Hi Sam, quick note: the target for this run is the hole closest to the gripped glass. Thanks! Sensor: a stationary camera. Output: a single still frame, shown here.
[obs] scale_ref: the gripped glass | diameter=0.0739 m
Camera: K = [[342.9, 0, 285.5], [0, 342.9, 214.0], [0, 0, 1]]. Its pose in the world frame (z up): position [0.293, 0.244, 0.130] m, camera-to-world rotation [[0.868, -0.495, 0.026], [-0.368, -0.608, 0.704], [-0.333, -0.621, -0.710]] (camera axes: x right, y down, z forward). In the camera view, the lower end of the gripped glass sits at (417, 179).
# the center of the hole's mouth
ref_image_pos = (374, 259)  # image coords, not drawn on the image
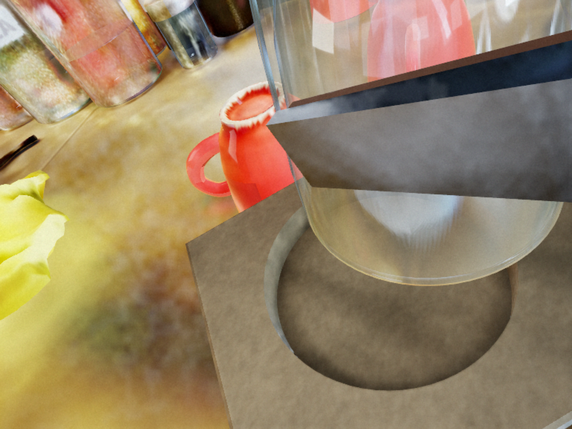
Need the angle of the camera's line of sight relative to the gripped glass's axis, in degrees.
41 degrees
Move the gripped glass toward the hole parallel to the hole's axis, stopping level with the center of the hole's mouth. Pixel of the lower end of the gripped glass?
(419, 200)
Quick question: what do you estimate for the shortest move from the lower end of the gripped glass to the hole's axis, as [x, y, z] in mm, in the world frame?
[-24.6, -11.2, 0.0]
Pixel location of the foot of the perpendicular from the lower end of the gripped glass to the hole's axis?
(369, 241)
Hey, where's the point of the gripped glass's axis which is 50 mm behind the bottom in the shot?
(410, 23)
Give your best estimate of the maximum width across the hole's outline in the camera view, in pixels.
255 px
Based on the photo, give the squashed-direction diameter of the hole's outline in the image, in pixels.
216 px
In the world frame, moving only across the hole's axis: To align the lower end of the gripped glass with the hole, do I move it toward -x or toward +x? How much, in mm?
-x, 24.6 mm
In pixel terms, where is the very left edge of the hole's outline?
(264, 272)
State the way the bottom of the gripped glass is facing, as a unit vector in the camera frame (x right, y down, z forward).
[0.32, 0.58, 0.75]
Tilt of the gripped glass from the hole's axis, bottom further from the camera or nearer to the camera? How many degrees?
further, 4 degrees
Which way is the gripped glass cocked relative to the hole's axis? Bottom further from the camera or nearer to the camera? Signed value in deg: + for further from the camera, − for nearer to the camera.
4
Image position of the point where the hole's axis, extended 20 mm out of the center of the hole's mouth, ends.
(363, 220)
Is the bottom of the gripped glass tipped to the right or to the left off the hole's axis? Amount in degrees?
left, 1 degree
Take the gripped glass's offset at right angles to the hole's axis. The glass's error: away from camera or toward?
Away from the camera.
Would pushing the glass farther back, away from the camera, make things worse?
Yes
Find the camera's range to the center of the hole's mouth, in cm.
11.2 cm
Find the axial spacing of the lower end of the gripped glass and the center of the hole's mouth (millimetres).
9.9 mm
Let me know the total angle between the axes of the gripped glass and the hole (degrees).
4 degrees
